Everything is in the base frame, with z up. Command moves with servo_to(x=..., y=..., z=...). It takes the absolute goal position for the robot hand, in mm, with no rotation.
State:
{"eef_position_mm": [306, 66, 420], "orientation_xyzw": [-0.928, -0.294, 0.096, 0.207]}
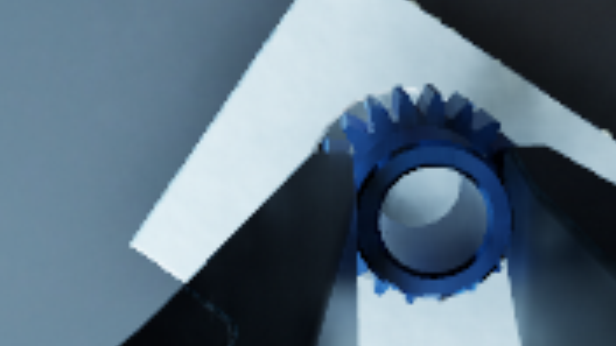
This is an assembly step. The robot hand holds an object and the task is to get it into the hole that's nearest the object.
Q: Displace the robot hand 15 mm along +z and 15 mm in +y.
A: servo_to(x=306, y=81, z=435)
